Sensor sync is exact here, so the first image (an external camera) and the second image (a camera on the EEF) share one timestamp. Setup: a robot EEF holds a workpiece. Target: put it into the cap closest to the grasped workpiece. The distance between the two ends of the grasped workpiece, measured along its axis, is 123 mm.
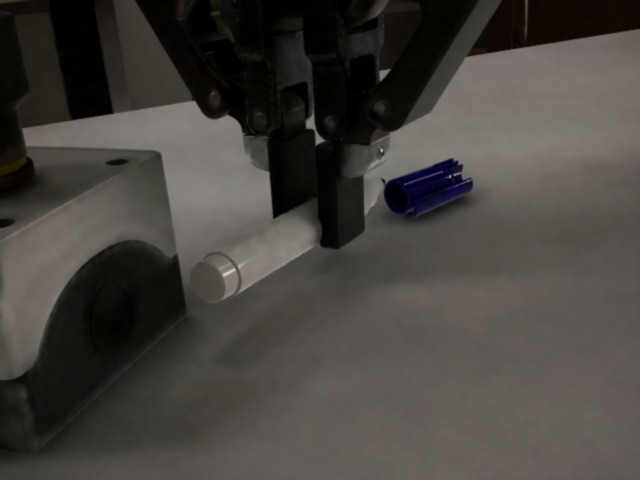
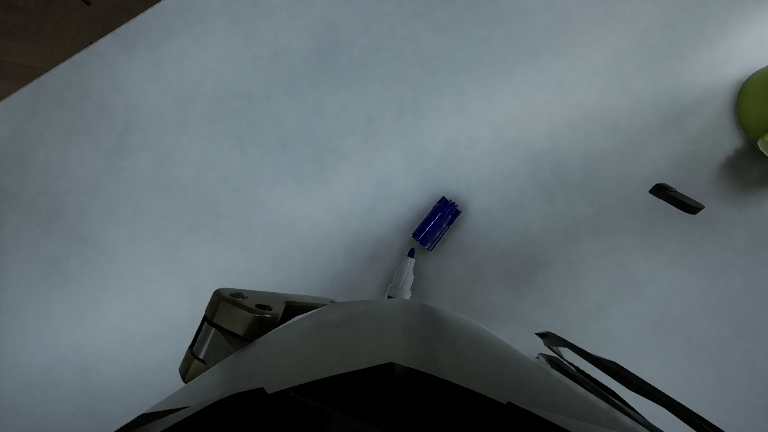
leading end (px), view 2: [413, 247]
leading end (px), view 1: [383, 181]

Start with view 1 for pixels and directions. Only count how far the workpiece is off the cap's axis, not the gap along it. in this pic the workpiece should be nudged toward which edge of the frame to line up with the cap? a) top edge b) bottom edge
b

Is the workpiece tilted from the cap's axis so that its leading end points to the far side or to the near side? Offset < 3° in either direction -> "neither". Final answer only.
far side

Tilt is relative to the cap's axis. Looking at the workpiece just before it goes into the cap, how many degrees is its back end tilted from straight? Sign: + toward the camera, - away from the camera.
+21°
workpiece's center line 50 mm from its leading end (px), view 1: [326, 214]
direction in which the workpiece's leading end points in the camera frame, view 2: [0.32, -0.93, 0.18]
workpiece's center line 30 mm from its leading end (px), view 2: [399, 290]
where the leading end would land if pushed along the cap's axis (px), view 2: [419, 240]
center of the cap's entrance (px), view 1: [396, 197]
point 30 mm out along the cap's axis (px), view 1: [343, 217]
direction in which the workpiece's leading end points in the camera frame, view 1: [0.48, -0.30, 0.82]
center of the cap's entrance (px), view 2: [418, 241]
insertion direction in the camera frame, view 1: [0.76, -0.30, 0.58]

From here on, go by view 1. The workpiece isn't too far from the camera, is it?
No, it isn't.

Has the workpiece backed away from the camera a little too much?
No
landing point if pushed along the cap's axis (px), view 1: [394, 177]
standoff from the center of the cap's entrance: 6.1 mm

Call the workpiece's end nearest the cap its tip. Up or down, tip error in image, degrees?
Up 5°

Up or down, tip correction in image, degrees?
Down 5°

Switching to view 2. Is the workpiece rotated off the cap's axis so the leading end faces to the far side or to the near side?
far side
